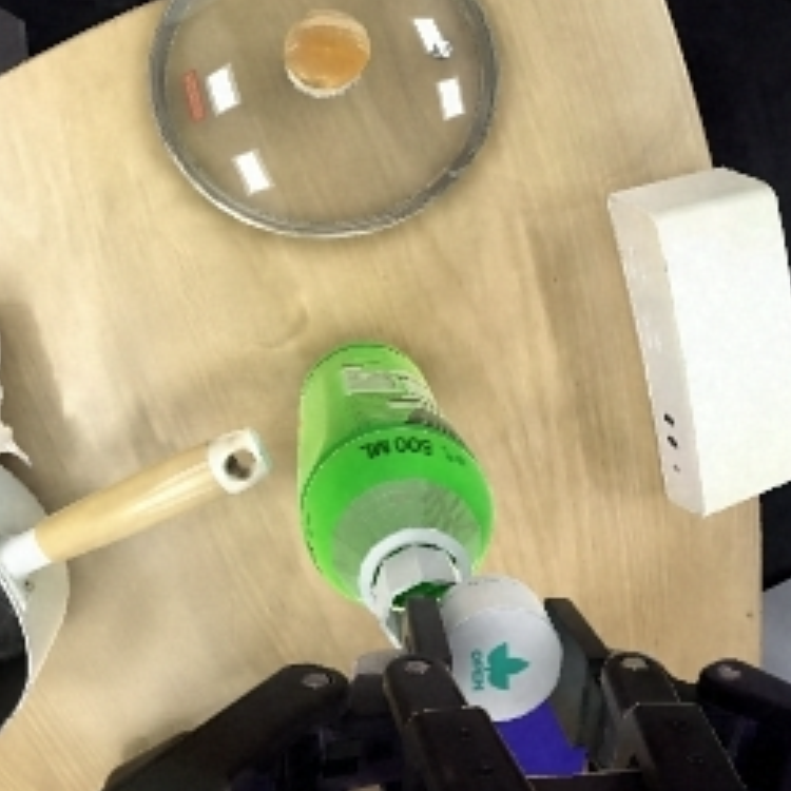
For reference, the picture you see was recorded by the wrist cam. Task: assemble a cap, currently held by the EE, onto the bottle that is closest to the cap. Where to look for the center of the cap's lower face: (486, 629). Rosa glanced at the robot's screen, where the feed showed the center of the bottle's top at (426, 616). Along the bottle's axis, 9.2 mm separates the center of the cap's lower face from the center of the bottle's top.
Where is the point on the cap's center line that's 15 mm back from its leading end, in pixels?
(496, 656)
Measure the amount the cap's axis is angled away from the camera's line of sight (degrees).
27
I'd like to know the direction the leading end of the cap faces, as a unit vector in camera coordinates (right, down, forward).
[0.01, -0.22, 0.98]
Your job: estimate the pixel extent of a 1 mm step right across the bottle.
3.9
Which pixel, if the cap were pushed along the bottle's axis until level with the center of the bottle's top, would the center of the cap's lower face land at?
(478, 609)
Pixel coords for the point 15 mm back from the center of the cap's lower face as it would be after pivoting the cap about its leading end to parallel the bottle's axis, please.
(501, 665)
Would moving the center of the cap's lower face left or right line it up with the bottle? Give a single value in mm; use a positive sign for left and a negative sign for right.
13.5
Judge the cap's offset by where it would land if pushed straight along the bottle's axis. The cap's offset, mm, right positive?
13.5 mm
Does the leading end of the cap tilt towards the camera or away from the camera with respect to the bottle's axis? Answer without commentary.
away
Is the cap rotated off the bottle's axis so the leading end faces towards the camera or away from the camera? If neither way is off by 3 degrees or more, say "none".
away
